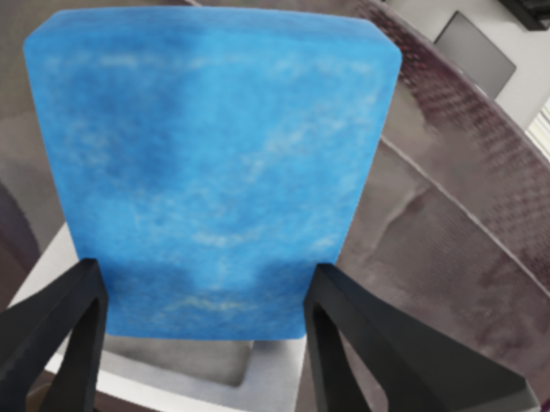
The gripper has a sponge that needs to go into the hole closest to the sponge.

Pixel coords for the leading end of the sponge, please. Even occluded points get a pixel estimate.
x=205, y=317
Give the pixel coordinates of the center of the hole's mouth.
x=150, y=333
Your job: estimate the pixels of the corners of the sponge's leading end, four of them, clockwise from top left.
x=113, y=291, x=297, y=295, x=304, y=340, x=105, y=336
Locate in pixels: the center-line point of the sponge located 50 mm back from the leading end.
x=207, y=226
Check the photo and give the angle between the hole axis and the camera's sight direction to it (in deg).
29 degrees
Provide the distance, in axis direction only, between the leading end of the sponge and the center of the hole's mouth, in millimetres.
7.5 mm
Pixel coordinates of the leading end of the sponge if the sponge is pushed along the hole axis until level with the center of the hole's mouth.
x=205, y=327
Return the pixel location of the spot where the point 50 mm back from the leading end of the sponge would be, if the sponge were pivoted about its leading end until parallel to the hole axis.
x=204, y=226
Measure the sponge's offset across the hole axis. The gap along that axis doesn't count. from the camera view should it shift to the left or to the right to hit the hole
to the left
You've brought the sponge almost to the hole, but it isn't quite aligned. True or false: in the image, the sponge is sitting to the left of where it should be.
False
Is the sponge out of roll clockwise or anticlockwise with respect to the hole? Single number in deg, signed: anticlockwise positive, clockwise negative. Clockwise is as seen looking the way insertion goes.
+15
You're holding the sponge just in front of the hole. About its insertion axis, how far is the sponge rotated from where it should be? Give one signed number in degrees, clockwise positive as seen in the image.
-15°
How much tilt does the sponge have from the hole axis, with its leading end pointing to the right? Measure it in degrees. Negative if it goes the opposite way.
-1
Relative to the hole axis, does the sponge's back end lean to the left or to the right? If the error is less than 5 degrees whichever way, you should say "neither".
neither
